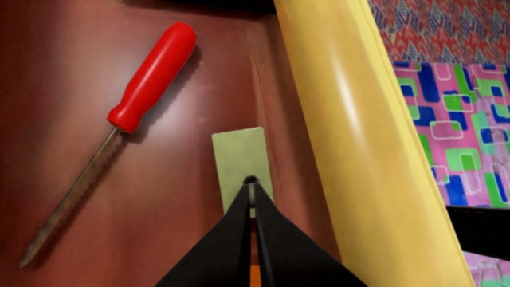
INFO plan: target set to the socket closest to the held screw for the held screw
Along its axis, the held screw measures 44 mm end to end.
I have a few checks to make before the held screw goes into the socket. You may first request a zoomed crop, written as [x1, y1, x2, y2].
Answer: [200, 150, 300, 250]
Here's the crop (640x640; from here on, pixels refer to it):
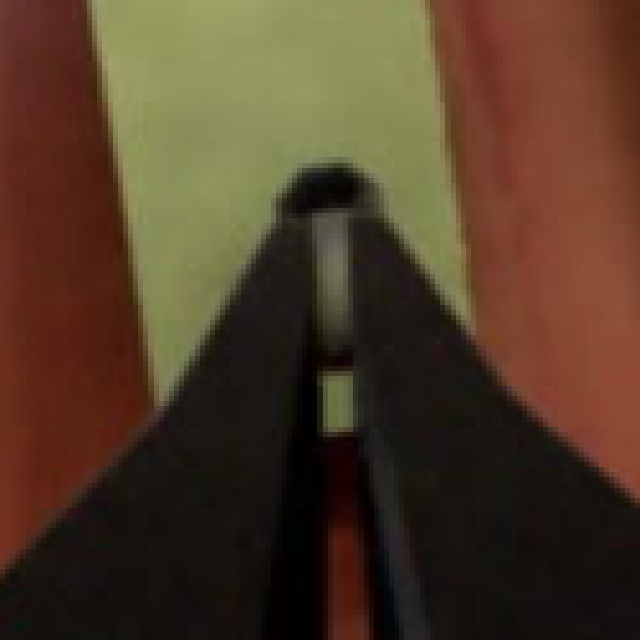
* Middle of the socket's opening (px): (330, 216)
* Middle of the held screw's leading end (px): (333, 247)
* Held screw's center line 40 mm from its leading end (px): (334, 344)
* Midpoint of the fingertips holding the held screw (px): (332, 278)
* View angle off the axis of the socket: 15.7 degrees
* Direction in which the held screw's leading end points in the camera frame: [-0.02, 0.02, 1.00]
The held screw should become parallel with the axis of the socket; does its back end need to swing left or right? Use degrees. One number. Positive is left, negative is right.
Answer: -2.9
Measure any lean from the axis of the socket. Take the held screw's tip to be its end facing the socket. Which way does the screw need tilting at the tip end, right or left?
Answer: Left
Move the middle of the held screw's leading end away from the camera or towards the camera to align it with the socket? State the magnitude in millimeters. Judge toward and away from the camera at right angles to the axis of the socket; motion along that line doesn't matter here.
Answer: Towards, 3 mm
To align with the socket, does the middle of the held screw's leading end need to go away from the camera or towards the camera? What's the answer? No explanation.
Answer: Towards
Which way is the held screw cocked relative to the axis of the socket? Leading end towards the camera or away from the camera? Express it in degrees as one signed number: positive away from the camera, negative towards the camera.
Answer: 7.6
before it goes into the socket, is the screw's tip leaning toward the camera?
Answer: no
